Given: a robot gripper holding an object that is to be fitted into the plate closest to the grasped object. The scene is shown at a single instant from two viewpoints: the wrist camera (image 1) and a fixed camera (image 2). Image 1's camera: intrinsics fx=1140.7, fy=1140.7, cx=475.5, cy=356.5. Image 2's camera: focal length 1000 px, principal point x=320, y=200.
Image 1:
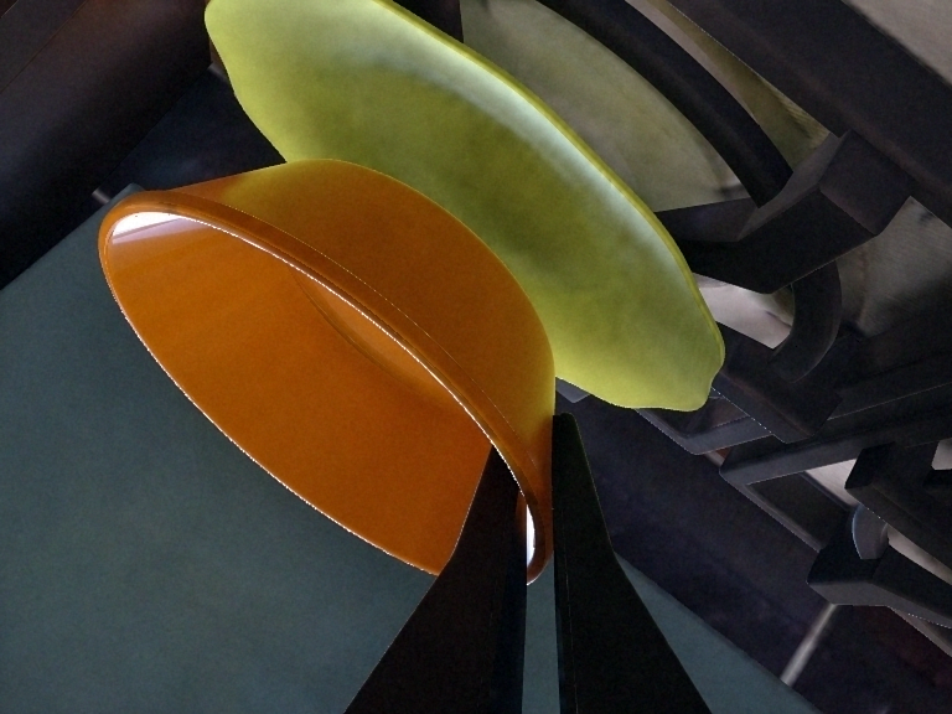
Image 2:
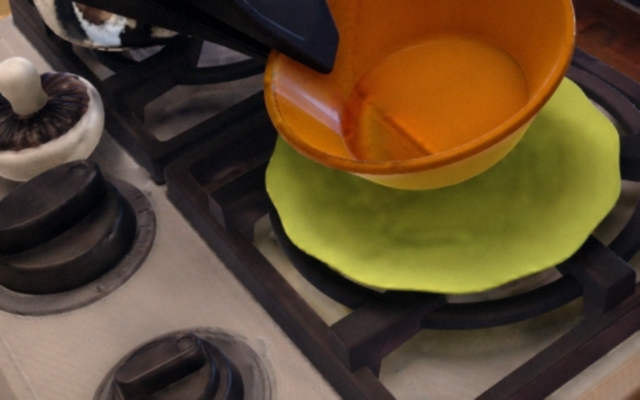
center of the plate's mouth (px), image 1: x=450, y=214
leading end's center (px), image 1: x=413, y=289
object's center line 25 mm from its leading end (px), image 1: x=318, y=406
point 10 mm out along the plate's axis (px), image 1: x=413, y=260
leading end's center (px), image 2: x=434, y=112
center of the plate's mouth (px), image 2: x=452, y=153
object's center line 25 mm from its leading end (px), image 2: x=413, y=46
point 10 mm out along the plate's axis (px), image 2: x=450, y=126
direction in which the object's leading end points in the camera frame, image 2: [0.30, 0.60, 0.74]
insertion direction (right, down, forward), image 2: [0.15, 0.70, 0.70]
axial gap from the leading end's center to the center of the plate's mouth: 15 mm
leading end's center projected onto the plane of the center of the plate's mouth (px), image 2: x=438, y=152
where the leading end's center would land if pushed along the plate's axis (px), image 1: x=468, y=221

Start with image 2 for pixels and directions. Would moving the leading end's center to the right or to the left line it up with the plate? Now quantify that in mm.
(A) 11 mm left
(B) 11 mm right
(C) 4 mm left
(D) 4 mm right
D

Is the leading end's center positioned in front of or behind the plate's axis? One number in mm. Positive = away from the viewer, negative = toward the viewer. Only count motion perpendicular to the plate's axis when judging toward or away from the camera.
+1

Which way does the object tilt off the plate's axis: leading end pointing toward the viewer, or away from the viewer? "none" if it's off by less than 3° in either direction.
away

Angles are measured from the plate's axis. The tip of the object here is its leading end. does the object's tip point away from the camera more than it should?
yes
